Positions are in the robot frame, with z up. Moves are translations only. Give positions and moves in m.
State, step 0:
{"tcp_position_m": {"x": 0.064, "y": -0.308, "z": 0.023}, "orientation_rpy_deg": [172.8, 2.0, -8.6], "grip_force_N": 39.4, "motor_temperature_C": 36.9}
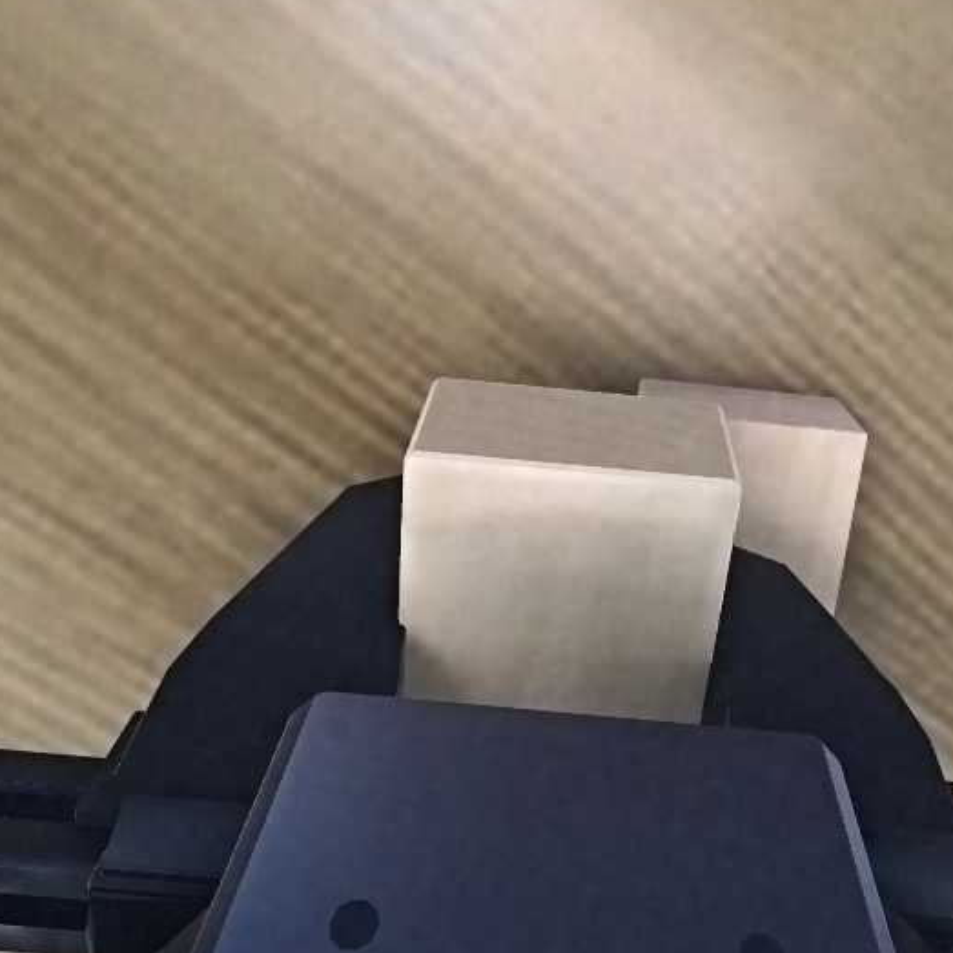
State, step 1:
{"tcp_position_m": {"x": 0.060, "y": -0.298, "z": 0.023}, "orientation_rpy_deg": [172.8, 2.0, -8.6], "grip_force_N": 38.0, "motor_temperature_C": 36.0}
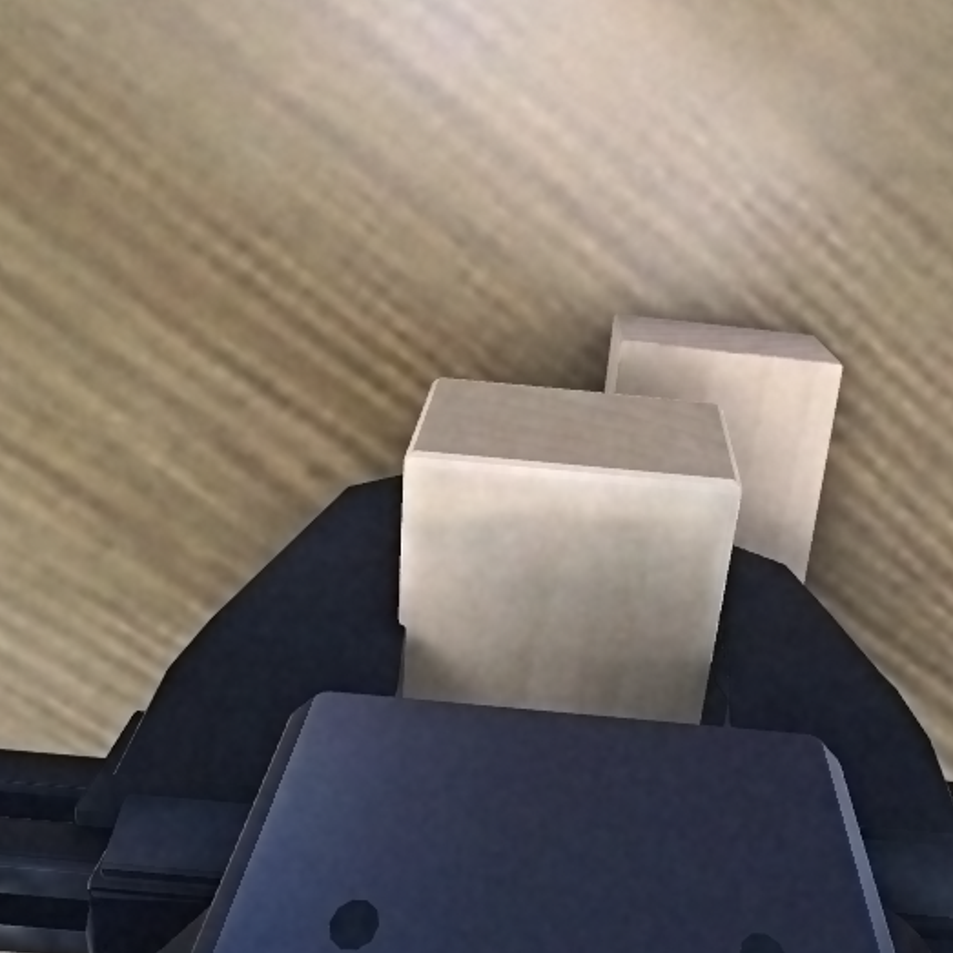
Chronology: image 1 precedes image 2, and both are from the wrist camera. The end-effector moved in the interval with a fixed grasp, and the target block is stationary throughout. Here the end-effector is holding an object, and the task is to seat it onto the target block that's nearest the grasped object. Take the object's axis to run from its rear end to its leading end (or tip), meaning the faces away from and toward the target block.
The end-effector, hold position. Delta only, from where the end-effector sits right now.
{"x": 0.000, "y": 0.000, "z": 0.000}

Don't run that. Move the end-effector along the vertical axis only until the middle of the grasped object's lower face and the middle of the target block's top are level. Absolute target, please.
{"x": 0.060, "y": -0.298, "z": 0.001}

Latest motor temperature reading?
36.0 C
